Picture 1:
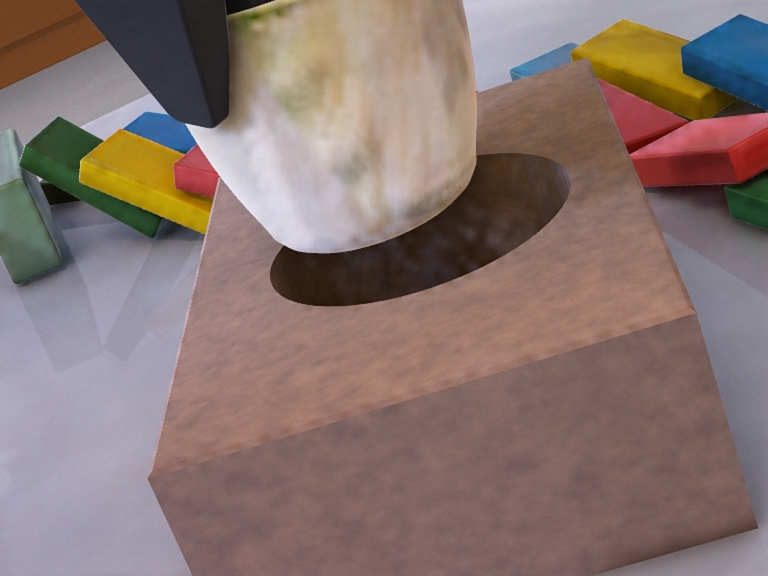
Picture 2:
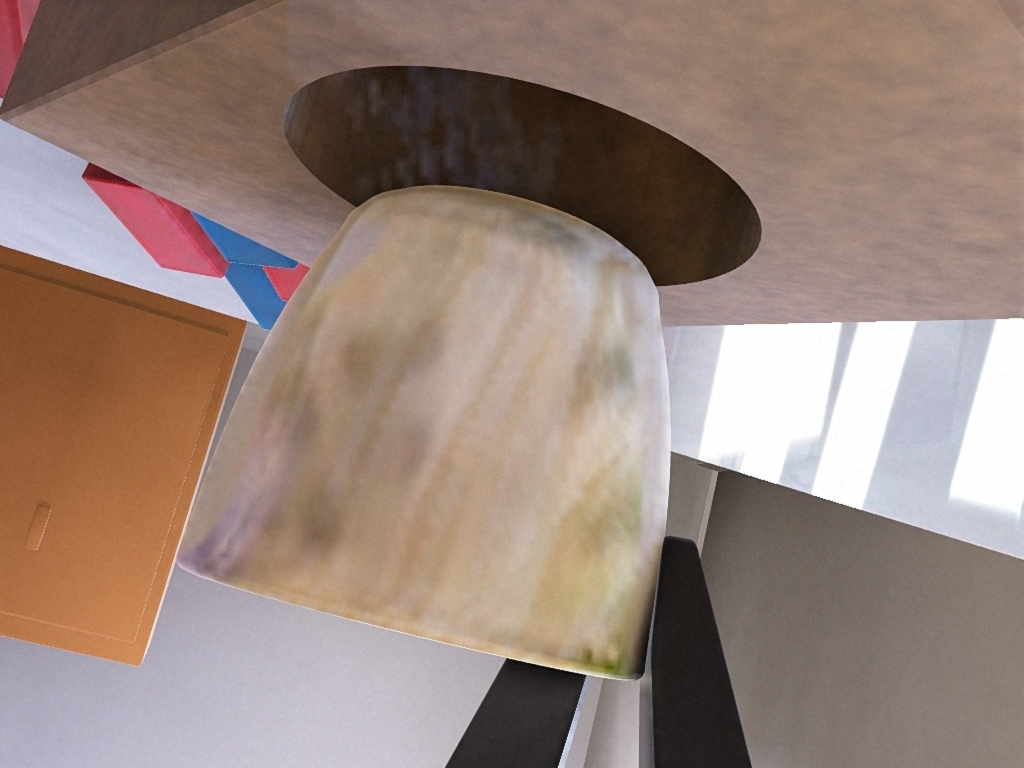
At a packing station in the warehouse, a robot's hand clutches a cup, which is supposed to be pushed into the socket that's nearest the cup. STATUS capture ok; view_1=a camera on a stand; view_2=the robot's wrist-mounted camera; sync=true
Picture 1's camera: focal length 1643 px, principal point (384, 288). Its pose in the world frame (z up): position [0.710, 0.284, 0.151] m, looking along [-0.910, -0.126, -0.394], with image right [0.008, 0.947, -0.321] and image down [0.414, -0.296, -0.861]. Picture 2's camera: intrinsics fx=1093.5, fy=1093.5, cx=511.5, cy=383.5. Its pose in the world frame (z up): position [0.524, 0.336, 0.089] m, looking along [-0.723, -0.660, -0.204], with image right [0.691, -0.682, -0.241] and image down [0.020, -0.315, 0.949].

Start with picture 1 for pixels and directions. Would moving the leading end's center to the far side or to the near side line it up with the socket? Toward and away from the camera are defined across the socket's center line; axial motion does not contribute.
Near side
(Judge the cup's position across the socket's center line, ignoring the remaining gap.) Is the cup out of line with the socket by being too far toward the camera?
No
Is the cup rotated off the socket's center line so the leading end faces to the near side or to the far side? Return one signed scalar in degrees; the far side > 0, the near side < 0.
-0.6
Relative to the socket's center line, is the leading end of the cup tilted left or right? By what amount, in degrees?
Right, 0.7°
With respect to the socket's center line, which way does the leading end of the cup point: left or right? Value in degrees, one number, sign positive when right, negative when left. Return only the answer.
0.7
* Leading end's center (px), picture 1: (379, 211)
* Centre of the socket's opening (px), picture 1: (418, 225)
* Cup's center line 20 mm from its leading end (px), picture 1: (343, 116)
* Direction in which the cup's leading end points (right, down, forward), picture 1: [0.33, 0.86, 0.38]
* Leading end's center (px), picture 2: (509, 238)
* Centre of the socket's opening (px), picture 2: (519, 196)
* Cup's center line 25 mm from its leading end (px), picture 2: (461, 422)
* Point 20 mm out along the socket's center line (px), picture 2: (478, 351)
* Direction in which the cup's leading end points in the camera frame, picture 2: [0.24, -0.95, 0.19]
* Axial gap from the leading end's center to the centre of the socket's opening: 1.9 mm
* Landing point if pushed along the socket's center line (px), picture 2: (512, 225)
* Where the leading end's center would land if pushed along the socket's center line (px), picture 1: (382, 220)
